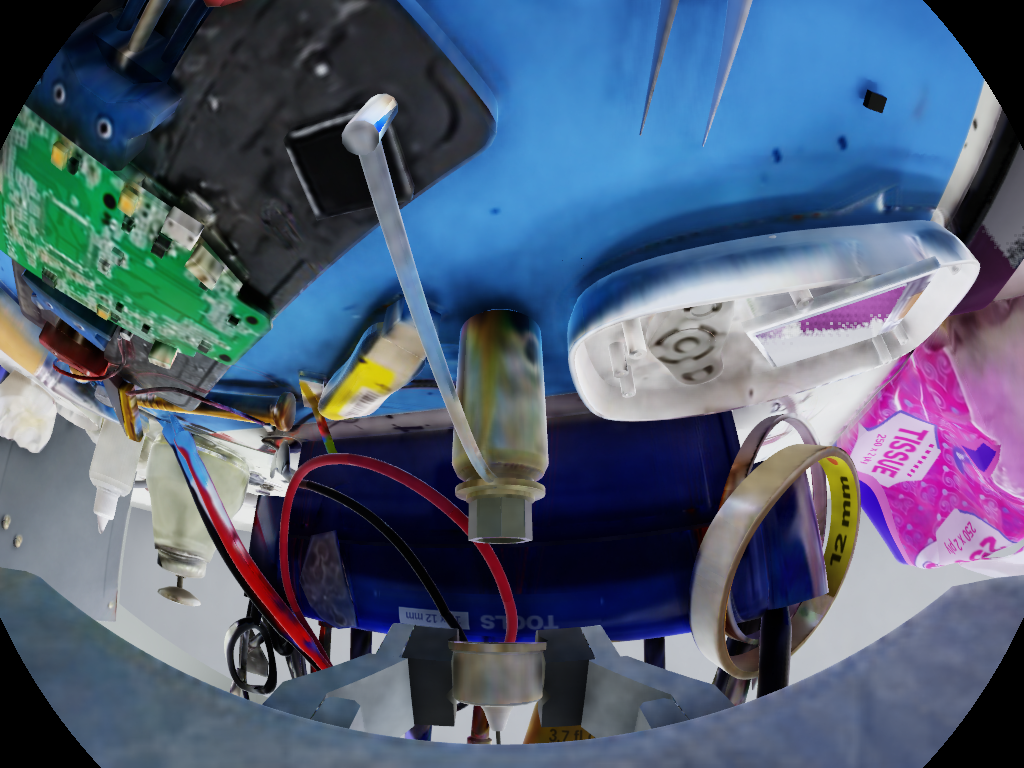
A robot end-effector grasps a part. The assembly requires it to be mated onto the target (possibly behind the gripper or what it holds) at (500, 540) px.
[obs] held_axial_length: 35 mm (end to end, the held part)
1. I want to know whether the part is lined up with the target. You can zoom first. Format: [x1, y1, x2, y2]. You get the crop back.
[310, 438, 640, 768]
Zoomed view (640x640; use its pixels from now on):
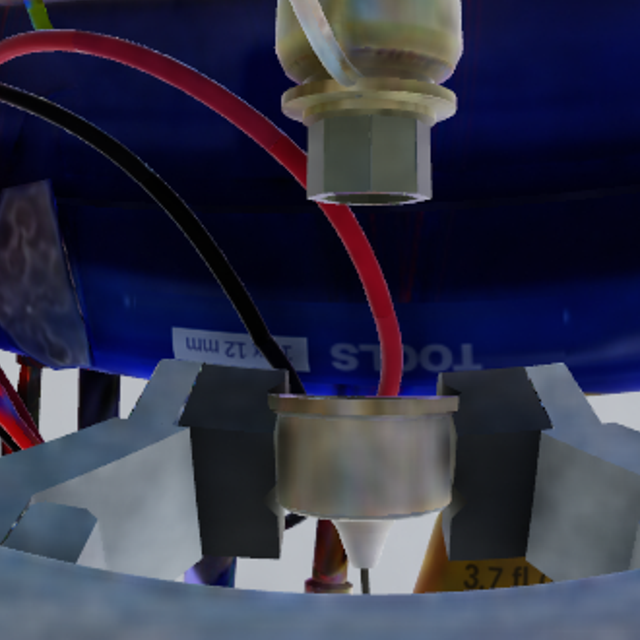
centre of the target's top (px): x=369, y=199
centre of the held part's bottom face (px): x=363, y=397
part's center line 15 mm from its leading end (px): x=363, y=530

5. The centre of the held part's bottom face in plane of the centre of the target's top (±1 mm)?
no
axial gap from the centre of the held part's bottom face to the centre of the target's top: 22.3 mm
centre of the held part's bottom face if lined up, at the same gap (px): x=370, y=395
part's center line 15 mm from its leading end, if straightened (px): x=365, y=525
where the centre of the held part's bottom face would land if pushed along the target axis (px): x=362, y=197

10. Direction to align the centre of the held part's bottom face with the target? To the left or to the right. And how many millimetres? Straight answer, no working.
right, 0.8 mm

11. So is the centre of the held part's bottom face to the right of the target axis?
no

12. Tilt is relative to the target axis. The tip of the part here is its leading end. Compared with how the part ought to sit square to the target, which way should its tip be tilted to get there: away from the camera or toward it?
Toward it

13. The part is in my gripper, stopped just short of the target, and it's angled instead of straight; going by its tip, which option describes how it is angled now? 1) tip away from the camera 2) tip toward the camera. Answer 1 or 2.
1
